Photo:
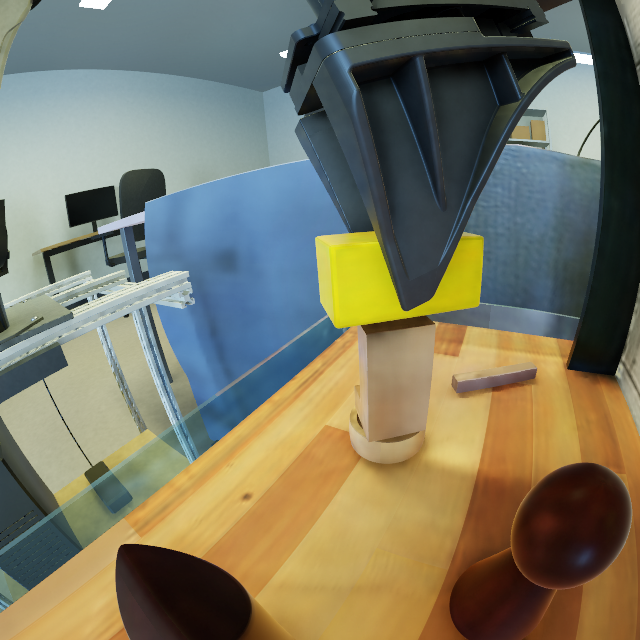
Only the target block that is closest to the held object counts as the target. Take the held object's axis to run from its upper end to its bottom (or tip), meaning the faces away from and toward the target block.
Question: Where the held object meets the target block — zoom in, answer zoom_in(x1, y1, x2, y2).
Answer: zoom_in(290, 150, 540, 400)
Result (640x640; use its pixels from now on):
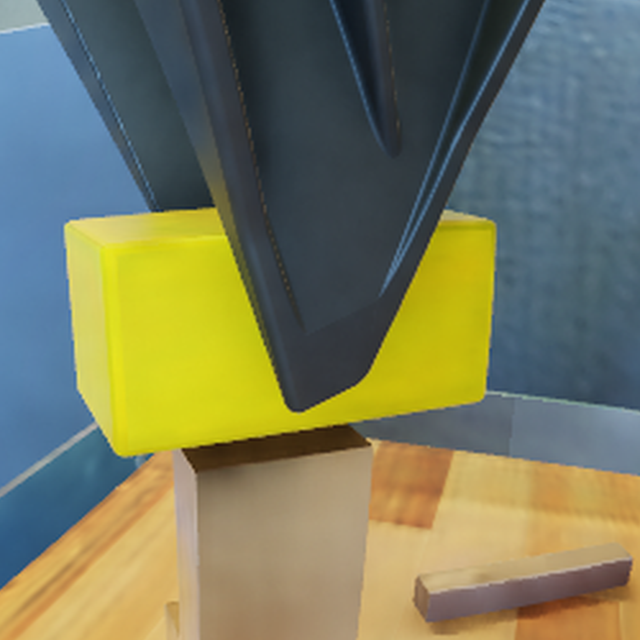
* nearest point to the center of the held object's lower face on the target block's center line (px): (271, 396)
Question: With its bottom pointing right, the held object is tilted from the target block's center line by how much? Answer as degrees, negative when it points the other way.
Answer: -1
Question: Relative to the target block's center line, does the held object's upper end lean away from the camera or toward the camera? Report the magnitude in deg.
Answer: 0°
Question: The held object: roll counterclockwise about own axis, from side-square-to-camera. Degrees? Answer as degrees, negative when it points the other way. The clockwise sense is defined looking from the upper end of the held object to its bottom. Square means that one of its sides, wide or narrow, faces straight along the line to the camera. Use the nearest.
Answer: +24
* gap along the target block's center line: 7 mm
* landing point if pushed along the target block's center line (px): (281, 439)
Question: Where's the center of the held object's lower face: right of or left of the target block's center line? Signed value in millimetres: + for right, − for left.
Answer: +2
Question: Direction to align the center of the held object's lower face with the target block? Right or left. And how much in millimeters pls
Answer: left, 2 mm
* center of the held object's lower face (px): (281, 396)
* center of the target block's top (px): (271, 438)
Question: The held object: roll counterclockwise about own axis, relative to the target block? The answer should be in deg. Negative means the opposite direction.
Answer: +2
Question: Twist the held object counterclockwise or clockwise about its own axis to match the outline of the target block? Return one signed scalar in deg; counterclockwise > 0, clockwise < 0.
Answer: -2
